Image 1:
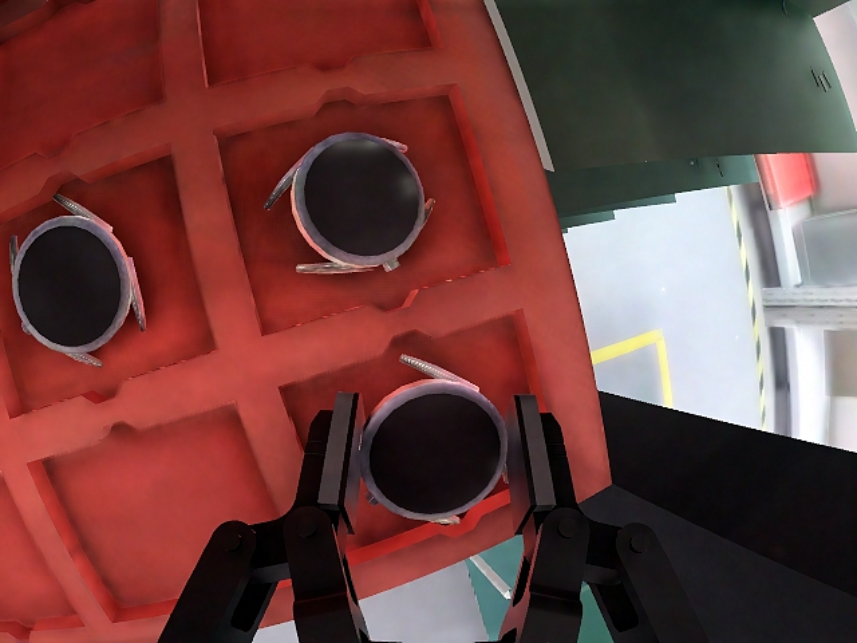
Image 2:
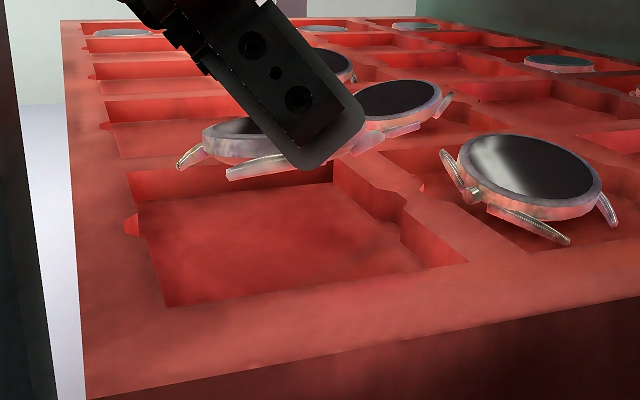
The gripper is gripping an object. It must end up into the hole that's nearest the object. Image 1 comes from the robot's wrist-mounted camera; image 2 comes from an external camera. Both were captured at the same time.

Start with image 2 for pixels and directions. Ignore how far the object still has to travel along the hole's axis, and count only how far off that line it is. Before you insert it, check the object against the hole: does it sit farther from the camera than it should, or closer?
Farther
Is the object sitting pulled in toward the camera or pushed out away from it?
Pushed out away from the camera, 6.5 mm.
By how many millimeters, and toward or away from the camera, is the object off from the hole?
6.5 mm away from the camera.
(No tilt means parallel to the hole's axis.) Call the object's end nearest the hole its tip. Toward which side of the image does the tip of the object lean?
Right
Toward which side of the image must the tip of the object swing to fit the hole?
Left
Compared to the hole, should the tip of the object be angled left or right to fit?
Left.
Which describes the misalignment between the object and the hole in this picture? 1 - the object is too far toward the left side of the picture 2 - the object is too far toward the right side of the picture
2
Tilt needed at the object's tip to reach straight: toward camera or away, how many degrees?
Away, 6°
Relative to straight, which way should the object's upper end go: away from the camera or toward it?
Its upper end should go toward the camera.
